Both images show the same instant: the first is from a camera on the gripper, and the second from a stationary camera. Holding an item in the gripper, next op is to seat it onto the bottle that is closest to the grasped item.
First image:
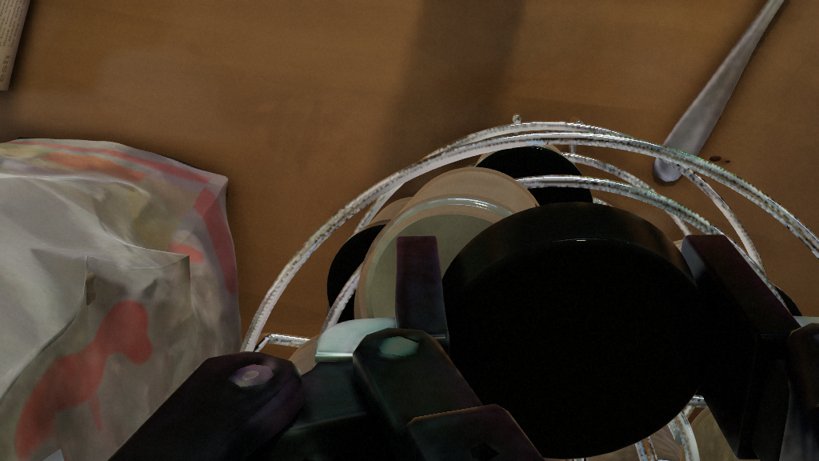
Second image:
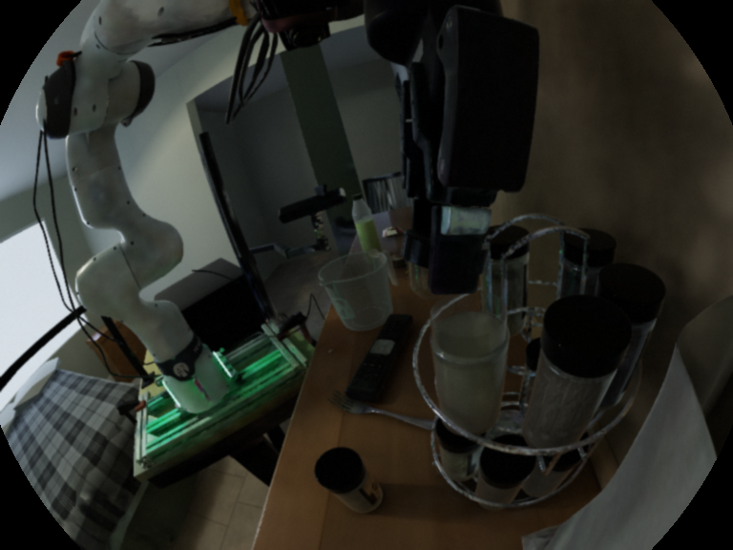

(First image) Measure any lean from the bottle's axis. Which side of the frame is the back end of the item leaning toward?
Right
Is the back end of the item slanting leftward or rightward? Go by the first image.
It slants rightward.
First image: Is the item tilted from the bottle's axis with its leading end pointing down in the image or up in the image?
Up
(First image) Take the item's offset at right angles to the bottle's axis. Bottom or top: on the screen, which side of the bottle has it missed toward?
top
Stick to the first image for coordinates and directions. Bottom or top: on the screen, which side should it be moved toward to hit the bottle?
bottom
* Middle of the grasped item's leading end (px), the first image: (563, 315)
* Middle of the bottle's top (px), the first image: (457, 297)
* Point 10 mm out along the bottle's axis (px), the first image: (454, 308)
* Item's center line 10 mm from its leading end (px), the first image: (571, 350)
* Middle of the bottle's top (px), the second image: (469, 332)
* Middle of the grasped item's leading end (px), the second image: (442, 261)
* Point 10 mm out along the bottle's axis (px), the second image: (468, 317)
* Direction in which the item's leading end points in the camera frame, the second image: [-0.12, 0.94, 0.32]
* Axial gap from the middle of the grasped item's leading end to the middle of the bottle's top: 3.4 cm
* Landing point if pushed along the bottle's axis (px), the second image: (449, 313)
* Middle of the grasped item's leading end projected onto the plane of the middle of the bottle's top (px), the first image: (555, 276)
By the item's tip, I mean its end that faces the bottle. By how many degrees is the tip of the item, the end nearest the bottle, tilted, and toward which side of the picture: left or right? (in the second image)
19° to the left
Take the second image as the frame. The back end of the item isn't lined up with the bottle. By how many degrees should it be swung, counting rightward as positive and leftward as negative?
-19°
